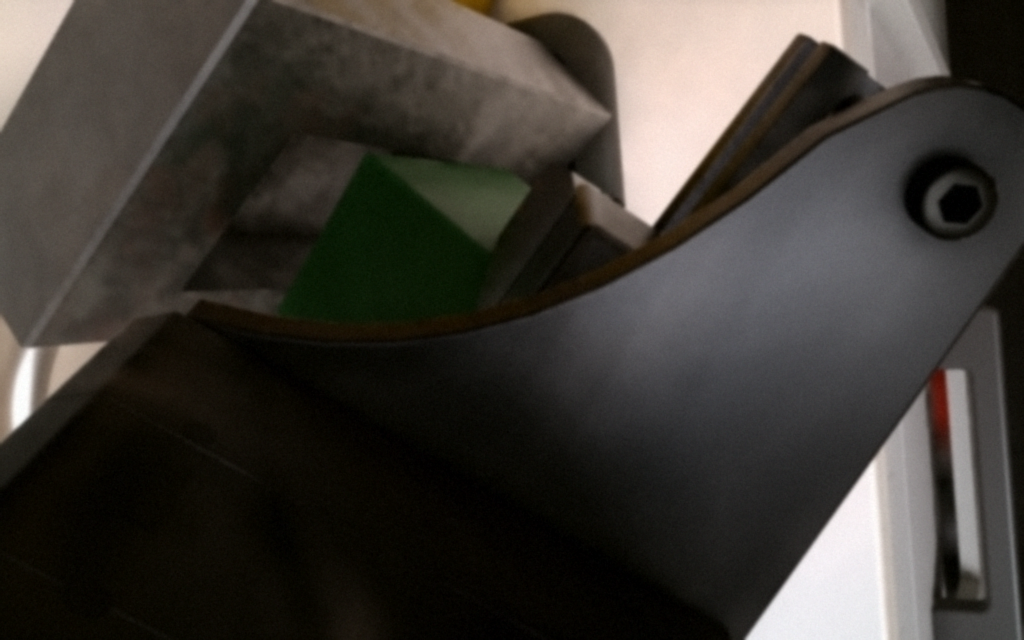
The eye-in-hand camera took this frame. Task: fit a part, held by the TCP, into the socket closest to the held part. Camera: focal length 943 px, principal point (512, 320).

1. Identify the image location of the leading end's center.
(400, 233)
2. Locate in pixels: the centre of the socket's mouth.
(337, 222)
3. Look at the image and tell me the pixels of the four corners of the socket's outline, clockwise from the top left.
(295, 132), (469, 163), (368, 285), (180, 291)
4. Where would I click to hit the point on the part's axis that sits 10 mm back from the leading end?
(449, 274)
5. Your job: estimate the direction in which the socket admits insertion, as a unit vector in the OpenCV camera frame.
[-0.61, -0.74, 0.29]
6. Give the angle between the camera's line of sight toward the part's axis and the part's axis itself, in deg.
64
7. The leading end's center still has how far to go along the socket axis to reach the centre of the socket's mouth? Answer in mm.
9.3 mm
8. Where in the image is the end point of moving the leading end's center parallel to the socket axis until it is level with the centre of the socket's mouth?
(364, 188)
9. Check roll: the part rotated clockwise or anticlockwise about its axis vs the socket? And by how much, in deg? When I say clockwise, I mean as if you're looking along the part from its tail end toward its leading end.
0°
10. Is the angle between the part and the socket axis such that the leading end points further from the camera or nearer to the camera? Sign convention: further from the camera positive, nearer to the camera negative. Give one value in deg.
+1
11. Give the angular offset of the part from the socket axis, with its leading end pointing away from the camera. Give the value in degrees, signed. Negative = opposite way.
+1
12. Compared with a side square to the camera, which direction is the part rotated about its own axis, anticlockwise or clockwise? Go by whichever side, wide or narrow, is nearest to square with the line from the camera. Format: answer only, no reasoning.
anticlockwise
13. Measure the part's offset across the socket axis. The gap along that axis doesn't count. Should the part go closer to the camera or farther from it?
Farther
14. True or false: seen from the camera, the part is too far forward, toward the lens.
True
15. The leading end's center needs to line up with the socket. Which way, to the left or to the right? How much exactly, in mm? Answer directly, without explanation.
6.3 mm left
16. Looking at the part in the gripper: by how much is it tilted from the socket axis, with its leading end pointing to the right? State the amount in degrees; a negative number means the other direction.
-9
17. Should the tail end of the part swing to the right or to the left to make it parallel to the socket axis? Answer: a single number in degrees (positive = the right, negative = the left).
-9
